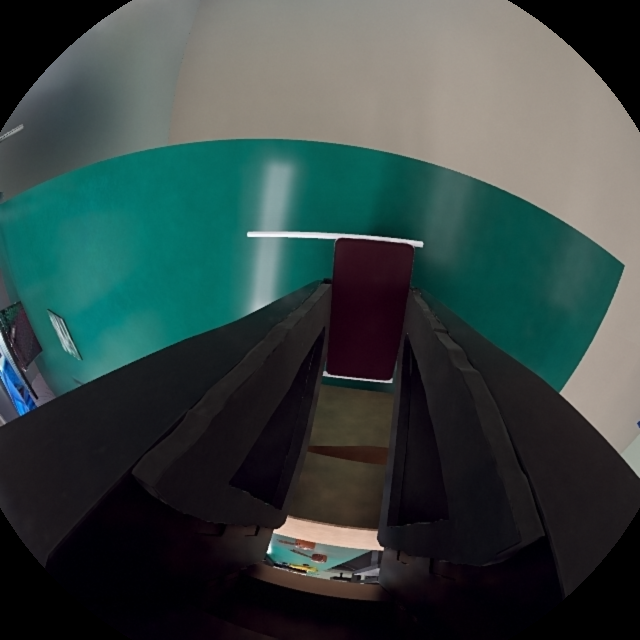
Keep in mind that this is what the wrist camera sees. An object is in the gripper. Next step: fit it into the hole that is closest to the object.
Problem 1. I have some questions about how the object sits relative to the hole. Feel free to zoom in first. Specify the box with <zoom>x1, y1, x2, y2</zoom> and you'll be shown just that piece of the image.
<zoom>120, 160, 480, 520</zoom>
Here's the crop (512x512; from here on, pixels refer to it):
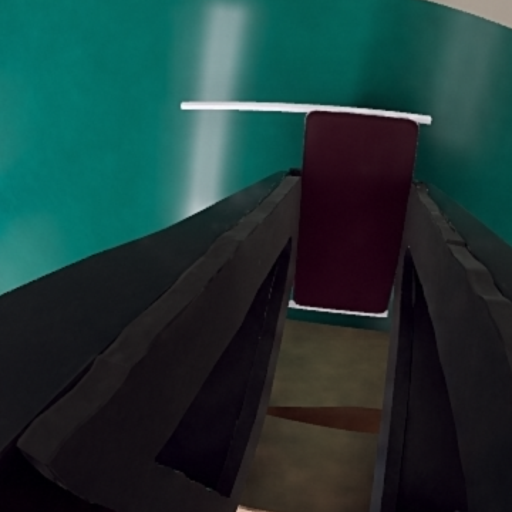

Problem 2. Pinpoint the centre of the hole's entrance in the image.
(346, 417)

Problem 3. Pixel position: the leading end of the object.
(288, 307)

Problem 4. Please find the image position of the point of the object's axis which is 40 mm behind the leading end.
(301, 124)

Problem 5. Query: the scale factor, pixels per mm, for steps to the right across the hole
3.6

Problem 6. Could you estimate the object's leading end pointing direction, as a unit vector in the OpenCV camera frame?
[-0.06, 0.96, 0.29]

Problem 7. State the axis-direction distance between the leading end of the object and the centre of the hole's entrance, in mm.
33 mm

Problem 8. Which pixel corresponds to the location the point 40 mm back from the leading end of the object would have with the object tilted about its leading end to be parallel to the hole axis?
(294, 129)

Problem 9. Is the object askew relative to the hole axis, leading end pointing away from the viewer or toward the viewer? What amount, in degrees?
Toward, 12.4°

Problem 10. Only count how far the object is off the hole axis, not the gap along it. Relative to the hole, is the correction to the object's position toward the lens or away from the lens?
Toward the lens

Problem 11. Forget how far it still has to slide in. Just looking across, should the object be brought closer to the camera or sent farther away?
closer

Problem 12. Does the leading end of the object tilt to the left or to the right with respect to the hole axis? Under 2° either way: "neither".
neither
